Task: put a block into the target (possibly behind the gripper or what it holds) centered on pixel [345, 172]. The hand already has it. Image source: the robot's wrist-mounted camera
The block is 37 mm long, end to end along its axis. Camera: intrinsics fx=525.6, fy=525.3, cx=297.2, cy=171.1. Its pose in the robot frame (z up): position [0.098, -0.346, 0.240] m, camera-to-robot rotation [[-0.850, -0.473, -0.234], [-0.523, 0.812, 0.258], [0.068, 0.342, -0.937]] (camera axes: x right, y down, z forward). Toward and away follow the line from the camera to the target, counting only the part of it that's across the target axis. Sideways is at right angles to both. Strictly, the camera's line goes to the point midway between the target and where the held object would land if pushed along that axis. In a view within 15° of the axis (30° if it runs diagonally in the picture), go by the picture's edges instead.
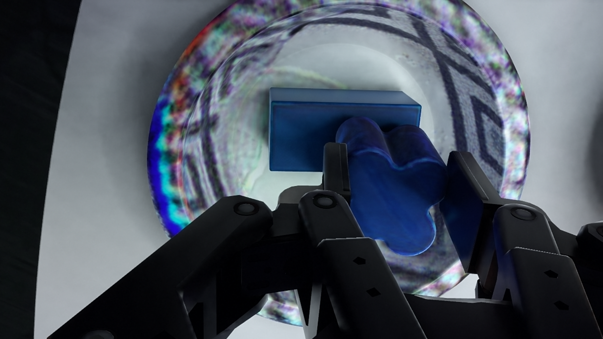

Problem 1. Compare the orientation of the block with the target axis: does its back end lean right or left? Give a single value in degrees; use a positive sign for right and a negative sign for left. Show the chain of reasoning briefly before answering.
Leading end at (376, 164)
30 mm back along its center line: (386, 196)
If it were straight, that would be at (395, 193)
The difference has a component of 9.7 px left
At about 3.0 px/mm, that's 9.7 / 3.0 = 3.2 mm
Its back end leans asin(3.2 / 30) = 6° that way, so its leading end points right
Answer: -6
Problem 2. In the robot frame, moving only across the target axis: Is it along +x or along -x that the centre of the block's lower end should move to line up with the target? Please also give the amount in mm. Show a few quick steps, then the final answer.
Move right ≈ -12.4 mm, along [-0.49, -0.87, 0.00]
Move farther from the camera ≈ -2.0 mm, along [-0.87, 0.49, 0.00]
x: -12.4 × -0.49 + -2.0 × -0.87 = 7.8 mm
Answer: +x, 7.8 mm
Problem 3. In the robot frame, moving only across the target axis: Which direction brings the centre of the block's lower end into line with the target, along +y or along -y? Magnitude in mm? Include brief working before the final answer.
Move right ≈ -12.4 mm, along [-0.49, -0.87, 0.00]
Move farther from the camera ≈ -2.0 mm, along [-0.87, 0.49, 0.00]
y: -12.4 × -0.87 + -2.0 × 0.49 = 9.8 mm
Answer: +y, 9.8 mm
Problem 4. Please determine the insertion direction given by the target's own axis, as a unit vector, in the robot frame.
[0.00, 0.00, -1.00]
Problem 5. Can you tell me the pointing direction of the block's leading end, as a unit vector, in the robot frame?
[-0.06, -0.09, -0.99]
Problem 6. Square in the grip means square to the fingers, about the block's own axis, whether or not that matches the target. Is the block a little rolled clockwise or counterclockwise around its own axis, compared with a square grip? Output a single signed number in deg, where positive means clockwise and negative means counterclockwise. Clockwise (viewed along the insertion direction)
+6
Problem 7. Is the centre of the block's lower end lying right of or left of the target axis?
Right
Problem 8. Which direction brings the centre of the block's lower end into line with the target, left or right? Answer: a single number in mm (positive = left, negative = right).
+12.4
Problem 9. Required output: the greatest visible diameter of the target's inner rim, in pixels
326 px
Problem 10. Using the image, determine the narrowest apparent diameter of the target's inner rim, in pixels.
299 px
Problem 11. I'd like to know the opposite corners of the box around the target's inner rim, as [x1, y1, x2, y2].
[181, 3, 503, 308]
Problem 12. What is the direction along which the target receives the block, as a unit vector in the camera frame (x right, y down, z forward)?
[-0.07, -0.34, 0.94]
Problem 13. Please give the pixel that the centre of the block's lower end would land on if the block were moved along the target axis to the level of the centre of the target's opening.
(375, 161)
